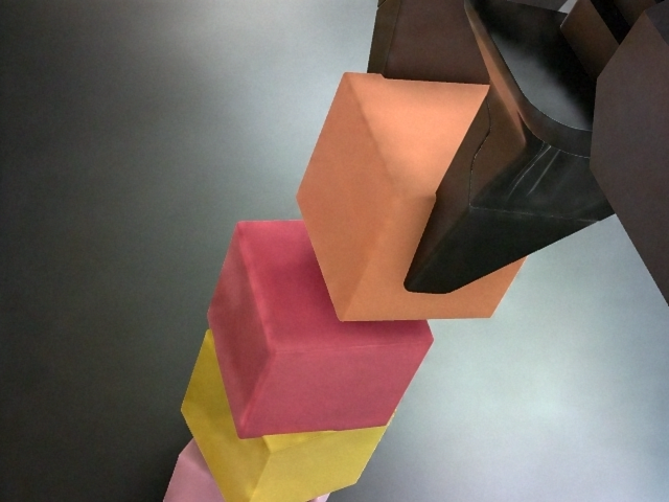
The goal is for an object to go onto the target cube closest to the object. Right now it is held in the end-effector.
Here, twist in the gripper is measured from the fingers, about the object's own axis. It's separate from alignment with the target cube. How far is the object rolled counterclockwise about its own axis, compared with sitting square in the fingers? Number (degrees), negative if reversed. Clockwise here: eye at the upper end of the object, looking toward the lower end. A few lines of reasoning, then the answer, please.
Across its lower end, its midline runs from (314, 257) to (463, 257)
Square in the fingers, that would run from (314, 257) to (463, 257)
So it's rolled about 0°
Final answer: 0
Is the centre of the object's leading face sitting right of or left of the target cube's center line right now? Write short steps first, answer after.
Lower end at (391, 257), target cube at (334, 279)
Gap along the axis ≈ 9.0 mm
Pushed straight on, it lands at (378, 283)
Its miss has a component of 41.6 px right
Scale that way ≈ 4.65 px/mm
Offset = 41.6 / 4.65 = 8.9 mm
Final answer: right
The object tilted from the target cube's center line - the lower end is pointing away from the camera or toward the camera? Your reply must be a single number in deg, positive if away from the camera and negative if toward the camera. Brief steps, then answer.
If it were straight, the object would be seen about 44° from end-on
It's seen about 49° from end-on
Its upper end leans 49 - 44 = 5° away from the camera, so its lower end points toward the camera
Final answer: -5
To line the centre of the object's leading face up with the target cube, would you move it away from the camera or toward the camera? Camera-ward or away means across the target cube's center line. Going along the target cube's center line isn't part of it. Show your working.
Lower end at (391, 257), target cube at (334, 279)
Gap along the axis ≈ 9.0 mm
Pushed straight on, it lands at (378, 283)
Its miss has a component of 14.4 px away from the camera
Scale that way ≈ 3.43 px/mm
Offset = 14.4 / 3.43 = 4.2 mm
Final answer: toward
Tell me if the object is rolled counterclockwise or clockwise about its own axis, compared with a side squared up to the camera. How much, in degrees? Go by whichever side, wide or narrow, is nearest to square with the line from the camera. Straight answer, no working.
36° counterclockwise
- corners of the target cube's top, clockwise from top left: (234, 219), (389, 214), (437, 341), (272, 353)
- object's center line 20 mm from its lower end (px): (423, 189)
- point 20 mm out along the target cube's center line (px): (361, 218)
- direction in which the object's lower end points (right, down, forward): [-0.30, 0.68, 0.67]
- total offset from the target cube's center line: 9.9 mm
